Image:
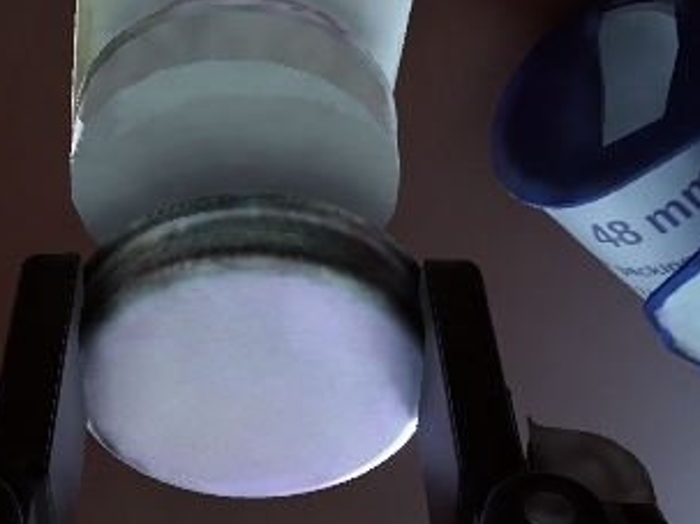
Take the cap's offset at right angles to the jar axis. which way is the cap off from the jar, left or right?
right
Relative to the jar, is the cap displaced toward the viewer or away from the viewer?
Away from the viewer
